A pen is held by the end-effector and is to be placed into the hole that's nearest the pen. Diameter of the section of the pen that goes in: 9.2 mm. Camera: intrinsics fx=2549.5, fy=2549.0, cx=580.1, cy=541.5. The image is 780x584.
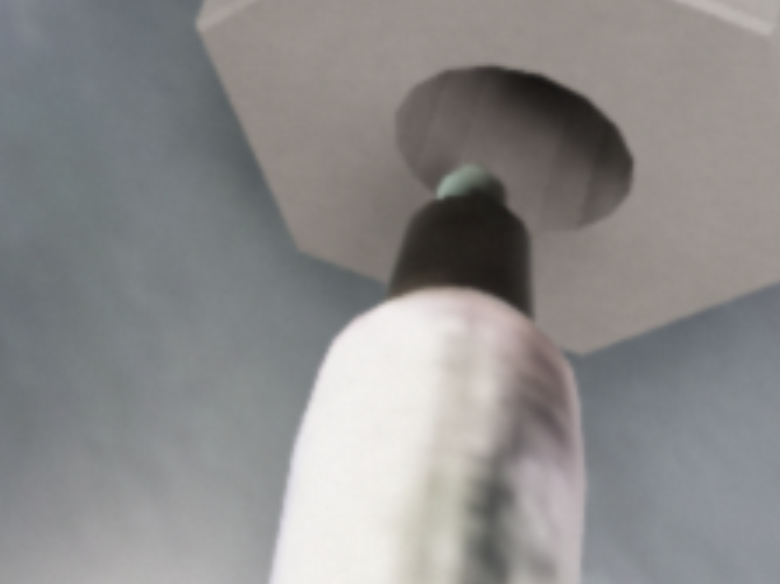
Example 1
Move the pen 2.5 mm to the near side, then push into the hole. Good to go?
No. Tilt the pen's back end 7 deg left and 12 deg to the far side, pivoting on its leading end. Then make that move, and push it straight in.
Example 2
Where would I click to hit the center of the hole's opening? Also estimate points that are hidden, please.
(513, 152)
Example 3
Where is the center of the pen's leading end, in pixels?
(475, 175)
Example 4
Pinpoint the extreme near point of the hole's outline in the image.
(538, 74)
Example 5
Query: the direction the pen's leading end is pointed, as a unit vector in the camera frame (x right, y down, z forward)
[0.05, -0.74, 0.67]
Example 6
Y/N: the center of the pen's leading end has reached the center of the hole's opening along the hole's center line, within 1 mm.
Yes
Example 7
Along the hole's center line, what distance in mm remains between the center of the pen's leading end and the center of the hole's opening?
0.6 mm
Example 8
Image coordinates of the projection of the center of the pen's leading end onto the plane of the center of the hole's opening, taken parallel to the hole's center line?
(477, 168)
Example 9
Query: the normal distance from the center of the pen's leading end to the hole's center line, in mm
3.1
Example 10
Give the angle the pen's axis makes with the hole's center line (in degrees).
14
